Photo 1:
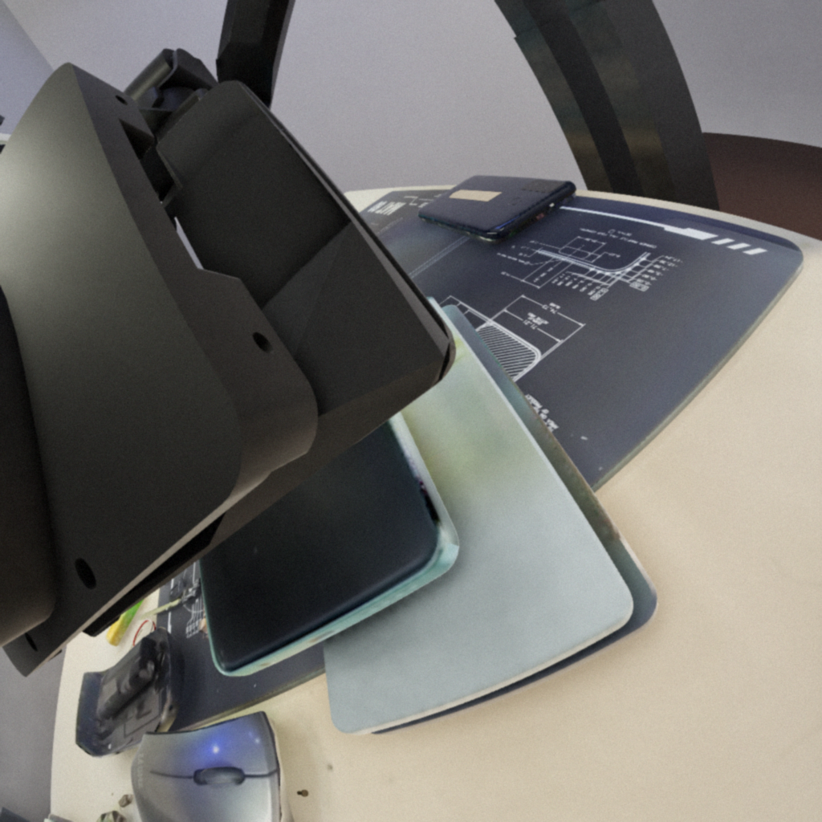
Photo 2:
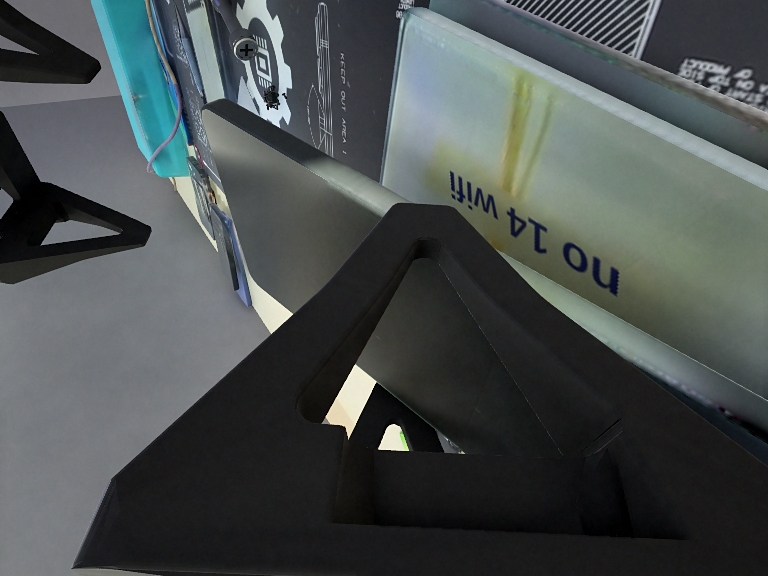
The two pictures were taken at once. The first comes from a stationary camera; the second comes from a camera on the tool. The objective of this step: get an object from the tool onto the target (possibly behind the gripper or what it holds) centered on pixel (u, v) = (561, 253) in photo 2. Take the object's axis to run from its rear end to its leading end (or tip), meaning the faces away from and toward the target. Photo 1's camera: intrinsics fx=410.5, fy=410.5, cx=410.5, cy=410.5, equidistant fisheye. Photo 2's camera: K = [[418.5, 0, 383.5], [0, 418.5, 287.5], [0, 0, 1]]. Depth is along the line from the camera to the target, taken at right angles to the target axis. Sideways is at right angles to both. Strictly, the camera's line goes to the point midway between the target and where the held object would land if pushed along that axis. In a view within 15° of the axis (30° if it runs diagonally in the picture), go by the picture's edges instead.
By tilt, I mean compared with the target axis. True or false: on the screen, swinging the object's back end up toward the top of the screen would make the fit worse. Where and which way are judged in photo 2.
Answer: False
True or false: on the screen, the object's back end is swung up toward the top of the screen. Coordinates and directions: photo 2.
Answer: False
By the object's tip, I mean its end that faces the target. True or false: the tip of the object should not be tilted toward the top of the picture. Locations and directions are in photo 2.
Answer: True
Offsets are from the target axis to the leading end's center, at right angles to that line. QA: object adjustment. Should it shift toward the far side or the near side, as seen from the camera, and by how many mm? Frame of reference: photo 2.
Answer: Near side, 34.4 mm
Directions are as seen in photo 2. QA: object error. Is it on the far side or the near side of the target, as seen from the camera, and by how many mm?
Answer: Far side, 34.4 mm
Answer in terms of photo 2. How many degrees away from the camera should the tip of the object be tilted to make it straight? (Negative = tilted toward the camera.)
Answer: -4°
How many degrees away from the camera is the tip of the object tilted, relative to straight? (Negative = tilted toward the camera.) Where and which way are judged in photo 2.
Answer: 4°
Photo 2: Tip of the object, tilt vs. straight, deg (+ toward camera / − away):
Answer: -4°
